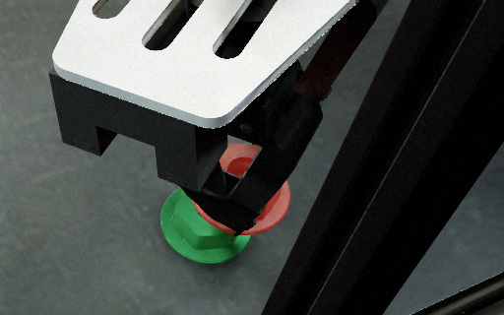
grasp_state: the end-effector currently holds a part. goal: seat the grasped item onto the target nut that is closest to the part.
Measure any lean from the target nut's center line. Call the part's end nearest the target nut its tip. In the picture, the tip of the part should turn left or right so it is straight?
left

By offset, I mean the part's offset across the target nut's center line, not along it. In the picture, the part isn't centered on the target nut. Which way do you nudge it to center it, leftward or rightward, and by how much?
Leftward, 7.9 mm

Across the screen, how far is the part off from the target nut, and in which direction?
7.9 mm to the right

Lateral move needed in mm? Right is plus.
-7.9 mm

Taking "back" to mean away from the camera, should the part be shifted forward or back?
back

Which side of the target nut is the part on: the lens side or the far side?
the lens side

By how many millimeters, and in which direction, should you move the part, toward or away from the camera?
4.5 mm away from the camera
